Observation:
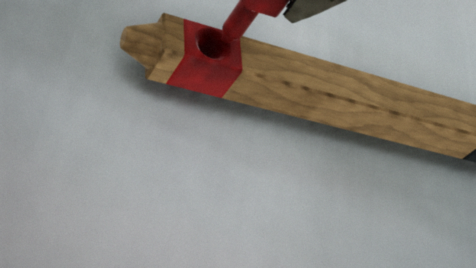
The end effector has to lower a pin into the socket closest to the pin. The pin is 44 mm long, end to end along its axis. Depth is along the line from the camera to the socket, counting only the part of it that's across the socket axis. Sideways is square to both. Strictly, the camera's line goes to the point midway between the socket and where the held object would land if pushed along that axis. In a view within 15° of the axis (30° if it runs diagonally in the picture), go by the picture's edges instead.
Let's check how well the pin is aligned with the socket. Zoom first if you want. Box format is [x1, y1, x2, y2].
[150, 0, 260, 110]
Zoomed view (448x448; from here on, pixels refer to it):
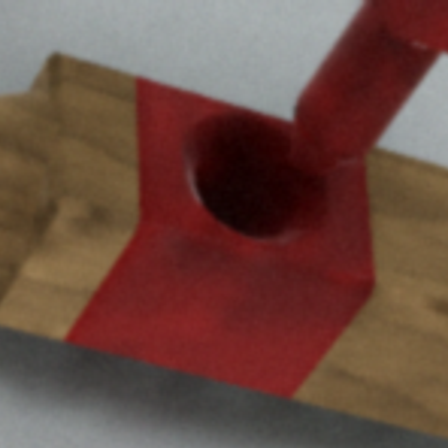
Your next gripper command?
Move the pin 3 mm left and 2 mm toward the camera. Then push it straight in.
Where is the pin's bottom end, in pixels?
x=307, y=162
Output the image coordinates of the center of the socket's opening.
x=255, y=178
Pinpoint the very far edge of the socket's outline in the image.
x=284, y=138
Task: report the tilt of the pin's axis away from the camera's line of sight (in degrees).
48.2
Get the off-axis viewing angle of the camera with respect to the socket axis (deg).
48.1
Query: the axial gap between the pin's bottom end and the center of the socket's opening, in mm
3
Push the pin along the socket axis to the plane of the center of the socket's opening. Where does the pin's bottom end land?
x=293, y=181
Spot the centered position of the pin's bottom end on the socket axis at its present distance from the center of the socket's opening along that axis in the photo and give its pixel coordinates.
x=269, y=158
